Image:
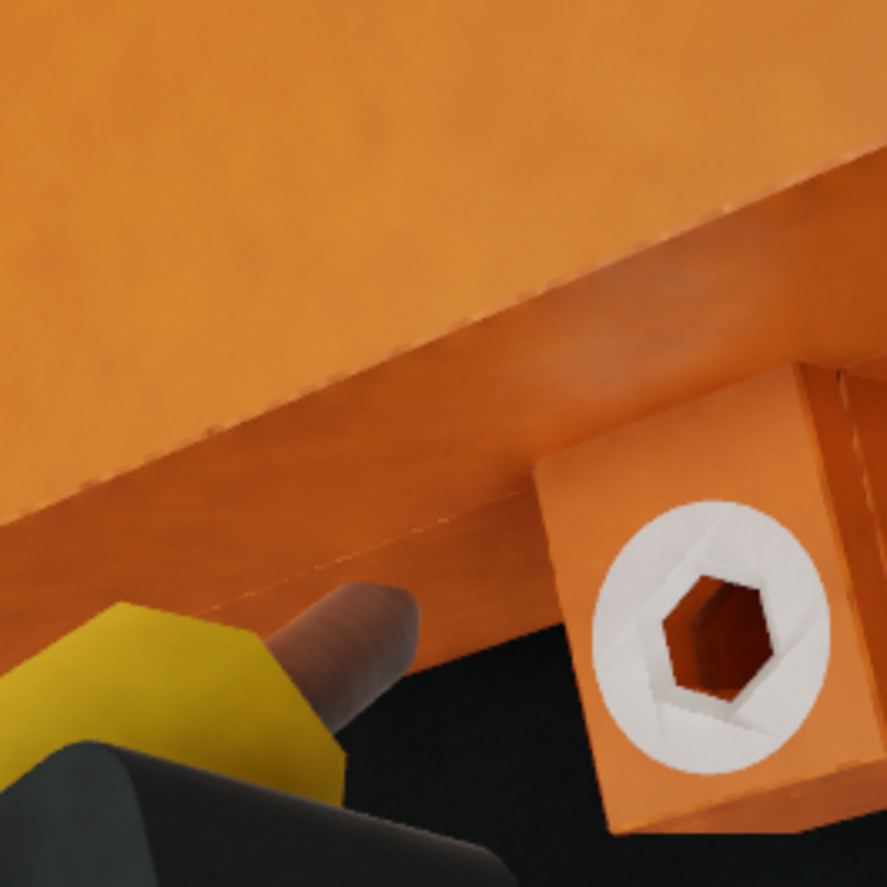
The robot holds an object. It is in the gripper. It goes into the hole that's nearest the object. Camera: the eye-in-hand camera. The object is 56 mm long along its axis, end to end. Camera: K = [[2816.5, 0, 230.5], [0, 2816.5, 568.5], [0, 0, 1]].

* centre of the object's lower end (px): [399, 608]
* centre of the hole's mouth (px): [707, 637]
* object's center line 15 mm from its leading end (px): [262, 715]
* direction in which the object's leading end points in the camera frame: [0.43, -0.29, 0.86]
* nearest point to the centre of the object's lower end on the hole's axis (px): [367, 604]
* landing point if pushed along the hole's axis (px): [737, 641]

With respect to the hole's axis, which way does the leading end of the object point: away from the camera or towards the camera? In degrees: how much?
16° away

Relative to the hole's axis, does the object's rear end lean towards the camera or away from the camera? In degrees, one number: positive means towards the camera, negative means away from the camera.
16

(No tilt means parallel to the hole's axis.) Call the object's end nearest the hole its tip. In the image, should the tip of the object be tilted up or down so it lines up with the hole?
down

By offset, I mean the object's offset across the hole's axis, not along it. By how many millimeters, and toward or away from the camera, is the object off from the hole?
1.9 mm toward the camera.

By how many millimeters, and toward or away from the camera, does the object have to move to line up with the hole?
1.9 mm away from the camera.
